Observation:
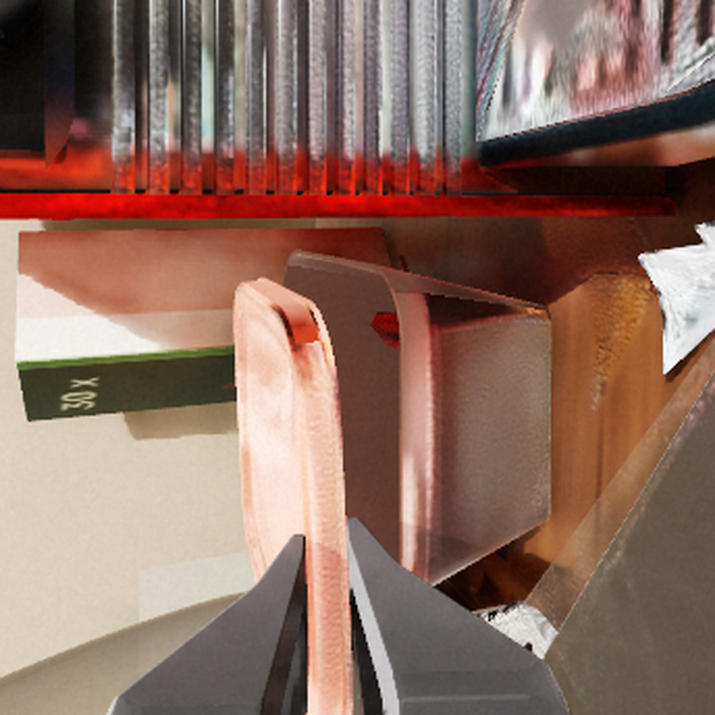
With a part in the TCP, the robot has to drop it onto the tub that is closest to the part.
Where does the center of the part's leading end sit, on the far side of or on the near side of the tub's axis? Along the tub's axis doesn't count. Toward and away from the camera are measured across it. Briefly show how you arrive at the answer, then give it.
Leading end at (292, 461), tub at (329, 403)
Gap along the axis ≈ 17.5 mm
Pushed straight on, it lands at (345, 454)
Its miss has a component of 9.9 px to the near side
Scale that way ≈ 1.15 px/mm
Offset = 9.9 / 1.15 = 8.6 mm
Final answer: near side
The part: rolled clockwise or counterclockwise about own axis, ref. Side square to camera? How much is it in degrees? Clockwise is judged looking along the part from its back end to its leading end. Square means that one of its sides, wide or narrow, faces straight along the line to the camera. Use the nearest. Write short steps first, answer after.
Across its leading end, its midline runs from (284, 287) to (300, 633)
Square to the camera, that would run from (272, 292) to (316, 662)
So it's rolled about 21° clockwise
Final answer: 21° clockwise
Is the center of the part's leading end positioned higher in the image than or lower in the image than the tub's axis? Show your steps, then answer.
Leading end at (292, 461), tub at (329, 403)
Gap along the axis ≈ 17.5 mm
Pushed straight on, it lands at (345, 454)
Its miss has a component of 52.2 px toward the bottom of the picture
Scale that way ≈ 3.28 px/mm
Offset = 52.2 / 3.28 = 15.9 mm
Final answer: lower
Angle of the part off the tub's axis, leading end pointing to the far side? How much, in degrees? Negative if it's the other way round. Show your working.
If it were straight, the part would be seen about 72° from end-on
It's seen about 79° from end-on
Its back end leans 79 - 72 = 7° to the far side, so its leading end points to the near side
Final answer: -7
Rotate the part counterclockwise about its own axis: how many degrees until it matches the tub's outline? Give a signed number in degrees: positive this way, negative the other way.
-1
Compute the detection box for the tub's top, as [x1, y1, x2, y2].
[281, 246, 403, 645]
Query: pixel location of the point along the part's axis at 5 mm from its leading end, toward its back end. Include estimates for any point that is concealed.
(276, 463)
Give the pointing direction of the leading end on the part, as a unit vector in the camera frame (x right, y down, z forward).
[0.97, -0.05, 0.23]
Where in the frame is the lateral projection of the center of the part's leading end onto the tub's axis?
(279, 408)
